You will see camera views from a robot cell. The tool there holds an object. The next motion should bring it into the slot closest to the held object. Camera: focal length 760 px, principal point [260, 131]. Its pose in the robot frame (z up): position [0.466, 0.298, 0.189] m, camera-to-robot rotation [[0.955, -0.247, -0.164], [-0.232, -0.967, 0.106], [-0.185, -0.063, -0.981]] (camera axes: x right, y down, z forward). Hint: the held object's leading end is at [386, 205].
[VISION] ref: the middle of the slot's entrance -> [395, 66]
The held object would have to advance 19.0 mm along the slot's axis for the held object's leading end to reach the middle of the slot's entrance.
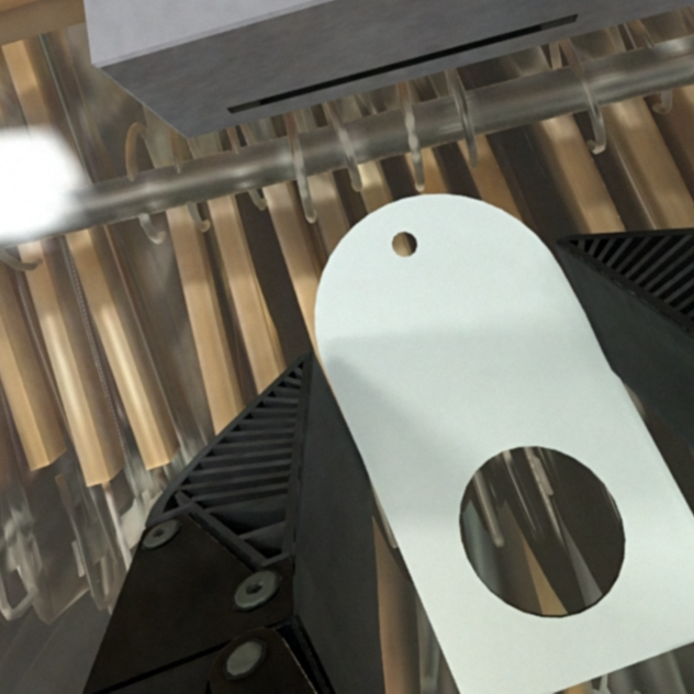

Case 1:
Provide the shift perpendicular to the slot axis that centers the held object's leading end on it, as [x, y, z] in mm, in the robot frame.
[8.5, 5.8, 25.9]
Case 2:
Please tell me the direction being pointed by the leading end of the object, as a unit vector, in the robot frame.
[-0.20, 0.97, -0.16]
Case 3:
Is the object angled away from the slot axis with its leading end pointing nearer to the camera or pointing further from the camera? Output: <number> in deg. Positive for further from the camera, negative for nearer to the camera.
-3
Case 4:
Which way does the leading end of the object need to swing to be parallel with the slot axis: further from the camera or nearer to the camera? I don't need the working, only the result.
further
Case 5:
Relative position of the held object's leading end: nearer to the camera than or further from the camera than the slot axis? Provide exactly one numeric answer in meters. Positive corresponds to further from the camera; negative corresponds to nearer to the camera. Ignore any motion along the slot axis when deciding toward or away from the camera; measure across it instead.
+0.0266
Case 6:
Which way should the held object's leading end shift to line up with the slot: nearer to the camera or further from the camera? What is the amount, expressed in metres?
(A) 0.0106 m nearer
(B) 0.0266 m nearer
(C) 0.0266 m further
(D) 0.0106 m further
B
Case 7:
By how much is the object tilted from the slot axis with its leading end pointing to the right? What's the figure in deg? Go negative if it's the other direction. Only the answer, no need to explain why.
-11
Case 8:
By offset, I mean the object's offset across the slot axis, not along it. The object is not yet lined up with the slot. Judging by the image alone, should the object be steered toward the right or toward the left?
Toward the right
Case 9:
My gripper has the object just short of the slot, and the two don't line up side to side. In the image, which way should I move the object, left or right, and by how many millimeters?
Right, 8.4 mm
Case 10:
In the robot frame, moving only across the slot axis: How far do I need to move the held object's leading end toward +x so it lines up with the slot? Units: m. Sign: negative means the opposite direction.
+0.0085
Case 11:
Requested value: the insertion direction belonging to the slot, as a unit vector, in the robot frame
[0.00, 0.98, -0.22]
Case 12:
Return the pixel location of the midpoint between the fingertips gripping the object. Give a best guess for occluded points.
[456, 352]
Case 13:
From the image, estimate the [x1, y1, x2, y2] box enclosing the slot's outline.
[257, 23, 543, 105]
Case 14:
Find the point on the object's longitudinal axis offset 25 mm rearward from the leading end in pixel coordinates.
[440, 320]
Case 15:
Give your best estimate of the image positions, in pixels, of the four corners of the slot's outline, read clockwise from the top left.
[257, 100], [543, 23], [541, 30], [260, 105]
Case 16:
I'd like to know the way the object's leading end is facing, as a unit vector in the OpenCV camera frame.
[-0.38, -0.88, 0.30]
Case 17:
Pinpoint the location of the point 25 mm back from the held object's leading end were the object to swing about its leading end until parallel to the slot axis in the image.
[416, 328]
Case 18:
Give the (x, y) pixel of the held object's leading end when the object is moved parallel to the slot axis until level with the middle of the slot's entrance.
[365, 120]
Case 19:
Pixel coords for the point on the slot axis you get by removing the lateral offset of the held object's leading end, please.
[422, 165]
